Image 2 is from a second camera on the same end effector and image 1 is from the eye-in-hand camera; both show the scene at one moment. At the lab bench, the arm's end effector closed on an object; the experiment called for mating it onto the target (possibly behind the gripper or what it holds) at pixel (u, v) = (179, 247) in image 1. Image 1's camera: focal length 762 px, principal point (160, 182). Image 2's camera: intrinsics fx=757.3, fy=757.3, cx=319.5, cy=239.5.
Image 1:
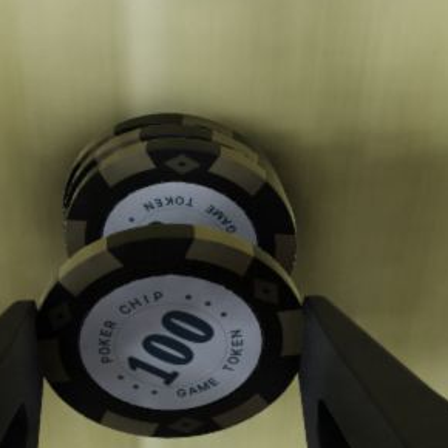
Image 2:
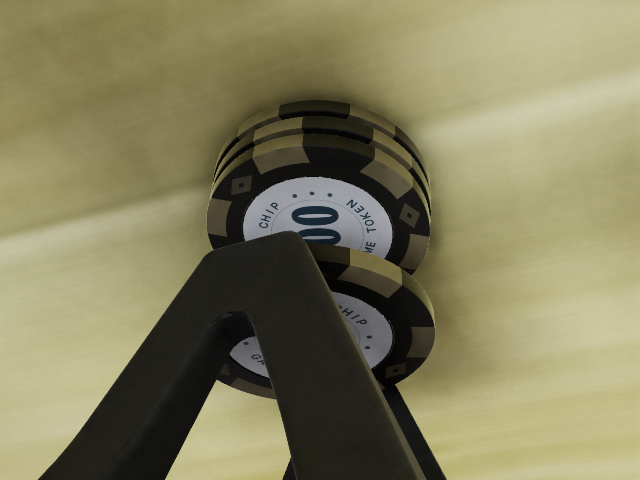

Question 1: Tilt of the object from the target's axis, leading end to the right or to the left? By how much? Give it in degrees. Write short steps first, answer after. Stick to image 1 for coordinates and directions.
Leading end at (170, 331)
10 mm back along its center line: (171, 381)
If it were straight, that would be at (164, 382)
The difference has a component of 7.1 px to the right
At about 7.16 px/mm, that's 7.1 / 7.16 = 1.0 mm
Its back end leans asin(1.0 / 10) = 6° that way, so its leading end points to the left
Final answer: left, 6°

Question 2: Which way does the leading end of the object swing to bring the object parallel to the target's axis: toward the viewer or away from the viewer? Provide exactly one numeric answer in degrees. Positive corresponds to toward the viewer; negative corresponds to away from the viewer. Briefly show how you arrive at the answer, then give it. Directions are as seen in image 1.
If it were straight, the object would be seen about 44° from end-on
It's seen about 43° from end-on
Its back end leans 44 - 43 = 1° toward the viewer, so its leading end points away from the viewer
Final answer: 1

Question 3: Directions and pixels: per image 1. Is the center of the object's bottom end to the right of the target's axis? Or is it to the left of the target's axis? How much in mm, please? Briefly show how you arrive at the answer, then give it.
Leading end at (170, 331), target at (179, 247)
Gap along the axis ≈ 20.3 mm
Pushed straight on, it lands at (179, 249)
Its miss has a component of 0.6 px to the right
Scale that way ≈ 5.79 px/mm
Offset = 0.6 / 5.79 = 0.1 mm
Final answer: right, 0.1 mm
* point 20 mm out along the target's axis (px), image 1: (169, 329)
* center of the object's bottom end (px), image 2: (307, 323)
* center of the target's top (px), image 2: (317, 235)
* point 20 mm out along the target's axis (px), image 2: (309, 321)
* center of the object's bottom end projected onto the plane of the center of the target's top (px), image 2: (316, 235)
